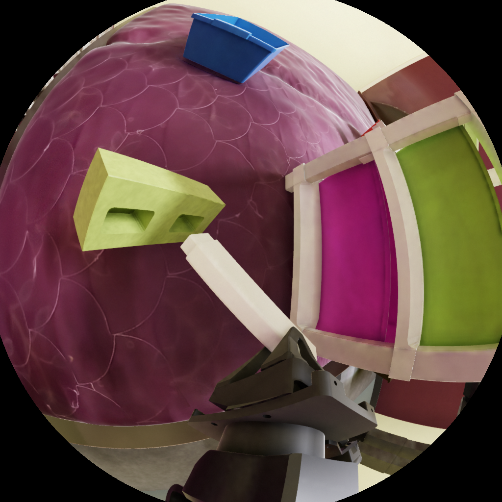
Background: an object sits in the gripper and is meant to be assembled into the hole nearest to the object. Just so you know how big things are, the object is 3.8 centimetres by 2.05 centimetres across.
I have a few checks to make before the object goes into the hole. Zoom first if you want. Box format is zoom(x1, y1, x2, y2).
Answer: zoom(120, 140, 330, 350)
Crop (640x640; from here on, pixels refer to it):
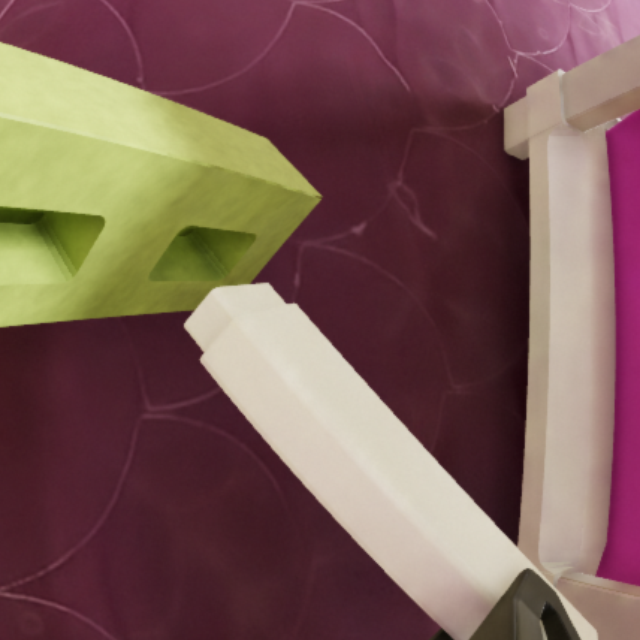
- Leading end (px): (228, 303)
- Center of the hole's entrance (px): (205, 256)
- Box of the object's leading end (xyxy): [181, 282, 270, 327]
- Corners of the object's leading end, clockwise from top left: (214, 287), (270, 282), (240, 316), (181, 327)
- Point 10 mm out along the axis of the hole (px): (222, 278)
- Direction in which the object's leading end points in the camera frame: [-0.67, -0.74, 0.07]
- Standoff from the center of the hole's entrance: 18.0 mm
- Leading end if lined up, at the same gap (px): (237, 296)
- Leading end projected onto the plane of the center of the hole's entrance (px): (196, 262)
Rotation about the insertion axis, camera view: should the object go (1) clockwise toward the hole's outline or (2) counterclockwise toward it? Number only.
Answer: 2
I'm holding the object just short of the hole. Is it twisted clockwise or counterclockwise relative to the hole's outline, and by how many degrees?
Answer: Clockwise, 2 degrees.
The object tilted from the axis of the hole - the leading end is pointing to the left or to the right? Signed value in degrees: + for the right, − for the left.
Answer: -1
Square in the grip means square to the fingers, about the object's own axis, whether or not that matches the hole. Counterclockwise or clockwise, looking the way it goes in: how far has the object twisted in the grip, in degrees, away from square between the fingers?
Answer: clockwise, 3 degrees
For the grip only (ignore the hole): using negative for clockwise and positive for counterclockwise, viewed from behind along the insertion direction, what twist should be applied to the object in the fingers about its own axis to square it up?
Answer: 3°
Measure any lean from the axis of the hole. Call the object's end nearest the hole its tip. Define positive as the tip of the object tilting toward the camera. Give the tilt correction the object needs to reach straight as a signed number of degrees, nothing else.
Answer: -5
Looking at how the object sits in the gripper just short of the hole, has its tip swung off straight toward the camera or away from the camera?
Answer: Its tip has swung 5° toward the camera.
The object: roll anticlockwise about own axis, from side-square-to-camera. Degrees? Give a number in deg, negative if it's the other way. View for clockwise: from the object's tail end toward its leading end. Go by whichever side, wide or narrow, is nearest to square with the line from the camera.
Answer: 27
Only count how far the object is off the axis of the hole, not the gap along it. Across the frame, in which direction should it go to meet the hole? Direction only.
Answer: right
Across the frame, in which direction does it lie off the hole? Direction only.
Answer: left
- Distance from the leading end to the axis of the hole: 3.5 mm
